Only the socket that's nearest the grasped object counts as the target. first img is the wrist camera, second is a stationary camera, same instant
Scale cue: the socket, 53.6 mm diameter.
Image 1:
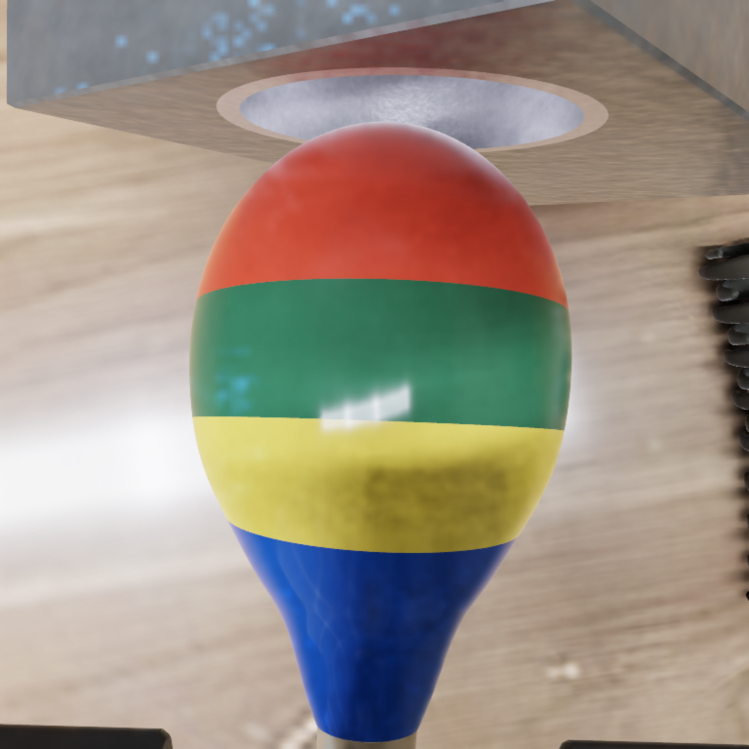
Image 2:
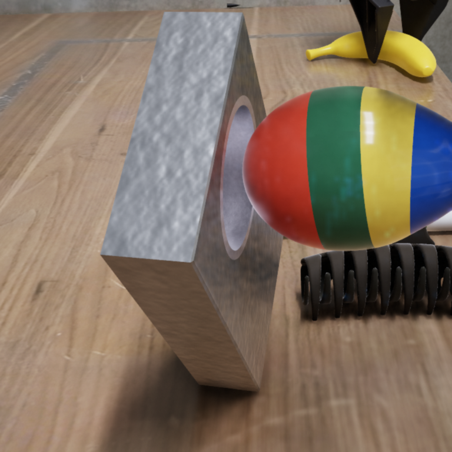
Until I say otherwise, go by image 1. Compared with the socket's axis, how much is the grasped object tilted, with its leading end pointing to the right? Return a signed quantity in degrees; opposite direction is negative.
0

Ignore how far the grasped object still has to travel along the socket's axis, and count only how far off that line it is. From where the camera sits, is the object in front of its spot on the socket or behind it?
in front

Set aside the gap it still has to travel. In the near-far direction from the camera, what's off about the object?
It's too near the camera.

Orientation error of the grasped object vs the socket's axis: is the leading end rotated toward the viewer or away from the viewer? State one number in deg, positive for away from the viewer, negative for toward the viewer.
5

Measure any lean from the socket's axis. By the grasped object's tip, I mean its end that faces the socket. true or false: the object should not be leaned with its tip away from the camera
true
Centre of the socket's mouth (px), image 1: [410, 119]
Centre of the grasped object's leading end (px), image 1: [389, 128]
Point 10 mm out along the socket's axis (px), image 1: [408, 183]
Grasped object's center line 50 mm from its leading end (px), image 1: [376, 453]
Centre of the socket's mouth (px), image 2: [240, 178]
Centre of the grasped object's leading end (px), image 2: [244, 171]
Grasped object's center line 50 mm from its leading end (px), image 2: [384, 168]
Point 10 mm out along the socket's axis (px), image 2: [267, 179]
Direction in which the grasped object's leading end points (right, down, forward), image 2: [-0.96, 0.00, 0.28]
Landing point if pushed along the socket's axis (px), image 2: [238, 171]
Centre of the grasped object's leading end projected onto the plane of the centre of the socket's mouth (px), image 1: [389, 113]
